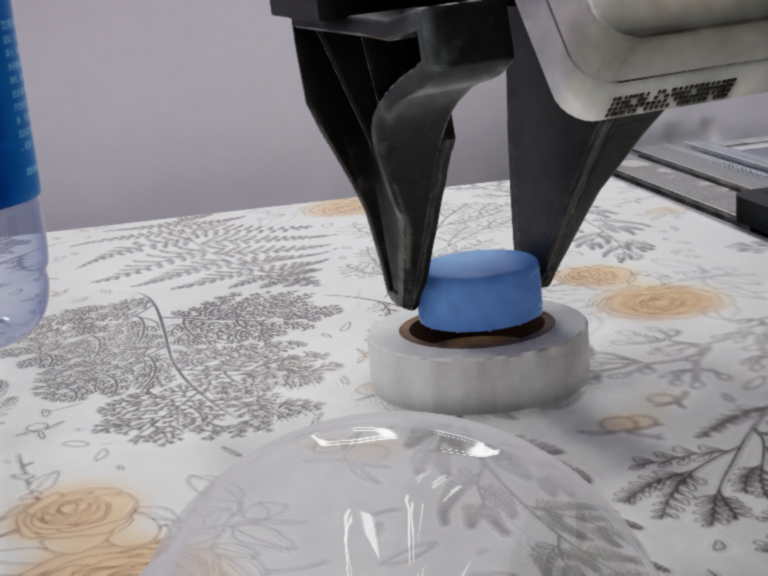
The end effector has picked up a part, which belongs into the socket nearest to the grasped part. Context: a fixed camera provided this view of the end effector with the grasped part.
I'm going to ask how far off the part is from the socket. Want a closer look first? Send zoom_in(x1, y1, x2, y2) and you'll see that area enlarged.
zoom_in(340, 180, 640, 480)
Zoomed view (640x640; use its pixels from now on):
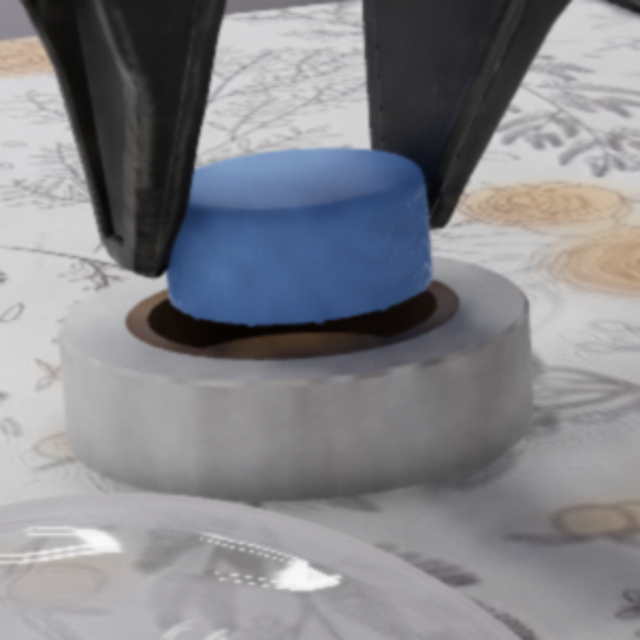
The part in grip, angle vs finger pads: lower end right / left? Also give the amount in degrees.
1° left
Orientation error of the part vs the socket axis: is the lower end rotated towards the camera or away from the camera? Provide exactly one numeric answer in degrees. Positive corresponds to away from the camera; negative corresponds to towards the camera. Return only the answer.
0
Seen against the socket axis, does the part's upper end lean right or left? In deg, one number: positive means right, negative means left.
-1
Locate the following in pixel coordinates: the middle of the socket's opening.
(291, 310)
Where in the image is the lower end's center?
(300, 287)
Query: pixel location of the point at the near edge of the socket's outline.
(294, 352)
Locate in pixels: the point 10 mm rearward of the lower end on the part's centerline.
(293, 208)
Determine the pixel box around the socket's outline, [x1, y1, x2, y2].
[147, 270, 436, 353]
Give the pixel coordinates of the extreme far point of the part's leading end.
(298, 252)
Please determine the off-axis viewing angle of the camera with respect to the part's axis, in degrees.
74
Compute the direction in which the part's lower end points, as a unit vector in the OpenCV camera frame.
[0.10, 0.96, 0.25]
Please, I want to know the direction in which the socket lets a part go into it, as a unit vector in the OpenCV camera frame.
[0.08, 0.97, 0.25]
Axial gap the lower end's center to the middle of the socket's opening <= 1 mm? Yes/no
No
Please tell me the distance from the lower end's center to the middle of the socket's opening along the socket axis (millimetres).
3
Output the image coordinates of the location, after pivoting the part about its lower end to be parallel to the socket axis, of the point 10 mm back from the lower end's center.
(296, 208)
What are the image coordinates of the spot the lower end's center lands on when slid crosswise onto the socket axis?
(290, 284)
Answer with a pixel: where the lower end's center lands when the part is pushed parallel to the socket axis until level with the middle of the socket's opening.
(302, 312)
